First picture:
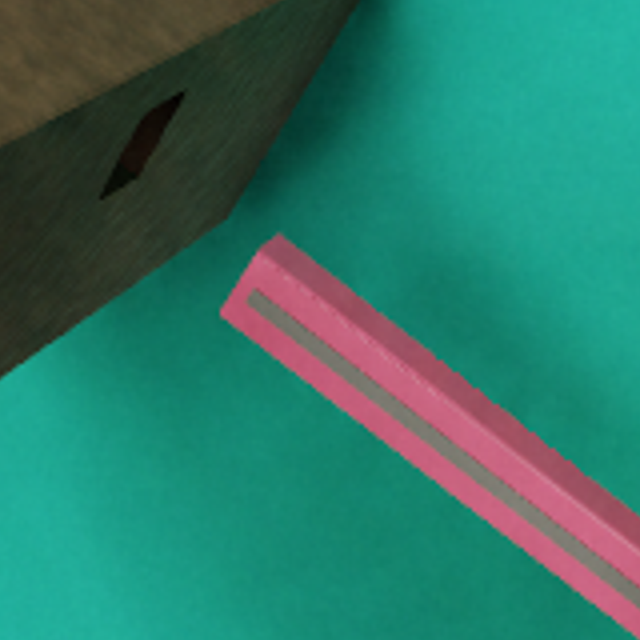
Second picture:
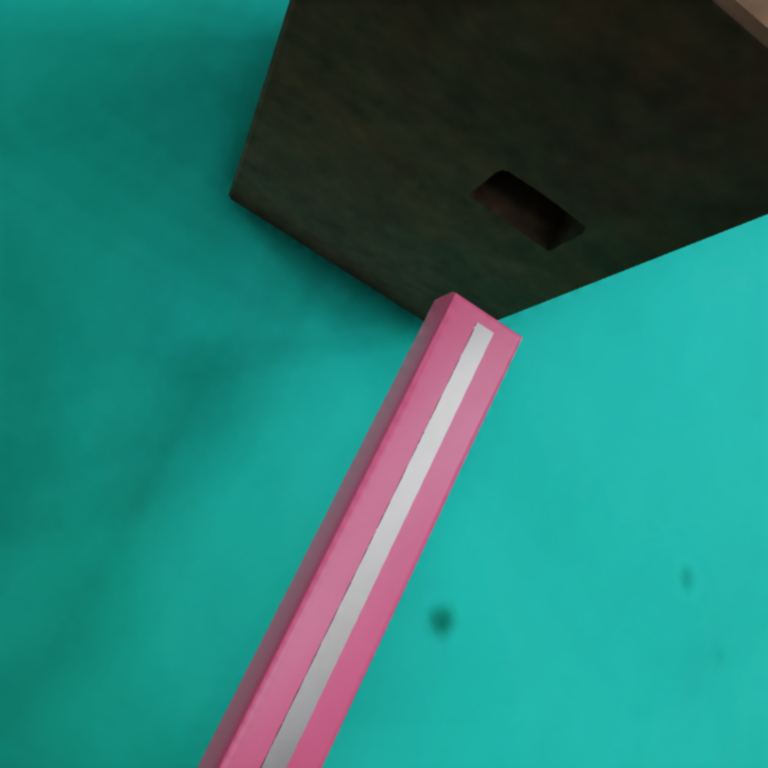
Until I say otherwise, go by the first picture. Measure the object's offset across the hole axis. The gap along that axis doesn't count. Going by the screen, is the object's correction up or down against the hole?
The correction is up on the screen.
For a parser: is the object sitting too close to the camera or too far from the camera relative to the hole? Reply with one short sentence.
It is too close to the camera.
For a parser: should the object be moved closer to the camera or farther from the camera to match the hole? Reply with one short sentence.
It should be moved farther from the camera.
